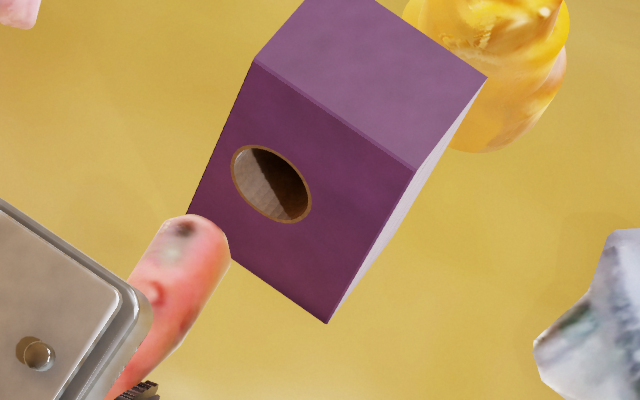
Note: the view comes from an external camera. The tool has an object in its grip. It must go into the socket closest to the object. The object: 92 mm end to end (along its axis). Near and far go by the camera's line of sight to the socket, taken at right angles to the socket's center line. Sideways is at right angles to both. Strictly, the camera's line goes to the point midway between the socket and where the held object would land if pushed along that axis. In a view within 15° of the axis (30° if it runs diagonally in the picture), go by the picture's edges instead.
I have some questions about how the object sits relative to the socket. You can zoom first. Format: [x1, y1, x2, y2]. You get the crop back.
[130, 50, 390, 310]
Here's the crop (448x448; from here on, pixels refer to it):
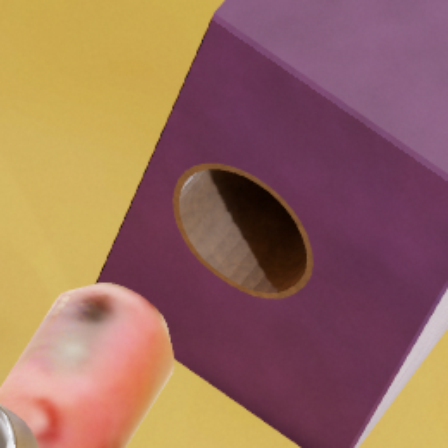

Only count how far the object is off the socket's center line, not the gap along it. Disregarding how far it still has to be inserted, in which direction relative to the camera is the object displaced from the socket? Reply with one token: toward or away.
away

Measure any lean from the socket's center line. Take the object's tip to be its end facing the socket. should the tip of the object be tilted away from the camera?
yes

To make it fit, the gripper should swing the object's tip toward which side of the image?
Right

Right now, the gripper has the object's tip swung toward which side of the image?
Left
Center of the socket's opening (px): [243, 232]
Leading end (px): [129, 314]
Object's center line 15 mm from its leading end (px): [82, 385]
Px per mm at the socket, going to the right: 6.3
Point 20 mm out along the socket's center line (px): [177, 312]
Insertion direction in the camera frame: [0.50, -0.63, 0.59]
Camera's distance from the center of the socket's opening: 57.9 cm
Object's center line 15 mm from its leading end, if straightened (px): [78, 375]
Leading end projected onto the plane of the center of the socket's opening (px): [185, 246]
